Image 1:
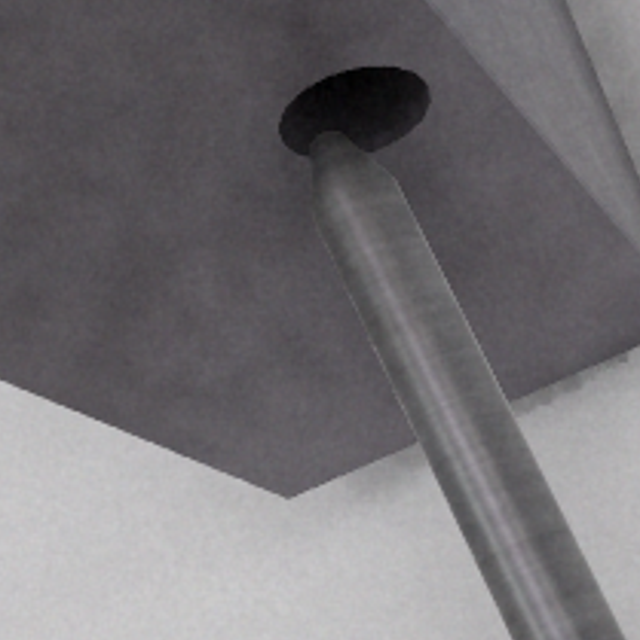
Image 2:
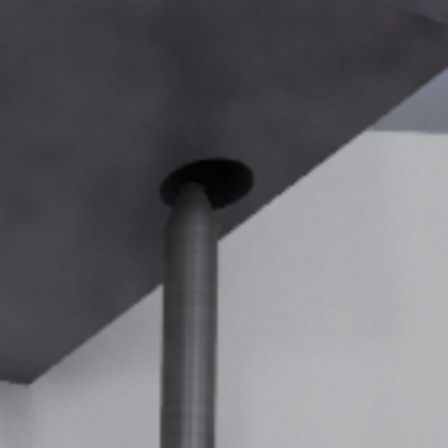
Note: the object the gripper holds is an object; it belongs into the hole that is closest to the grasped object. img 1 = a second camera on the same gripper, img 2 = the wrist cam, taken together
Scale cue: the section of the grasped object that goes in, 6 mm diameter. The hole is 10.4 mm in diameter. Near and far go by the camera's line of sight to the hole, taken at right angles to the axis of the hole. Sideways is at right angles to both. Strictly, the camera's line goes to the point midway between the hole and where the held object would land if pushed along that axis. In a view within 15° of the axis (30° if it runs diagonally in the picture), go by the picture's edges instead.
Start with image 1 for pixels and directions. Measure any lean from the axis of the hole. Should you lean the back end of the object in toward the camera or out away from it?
toward

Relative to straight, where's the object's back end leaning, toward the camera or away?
It's leaning away from the camera.

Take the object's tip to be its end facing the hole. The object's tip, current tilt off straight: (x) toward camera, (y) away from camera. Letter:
x

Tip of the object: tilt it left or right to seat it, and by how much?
Right by 9°

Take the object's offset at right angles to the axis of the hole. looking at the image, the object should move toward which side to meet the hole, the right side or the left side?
the right side

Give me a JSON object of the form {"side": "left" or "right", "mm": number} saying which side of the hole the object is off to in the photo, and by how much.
{"side": "left", "mm": 2.4}

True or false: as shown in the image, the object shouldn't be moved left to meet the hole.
True
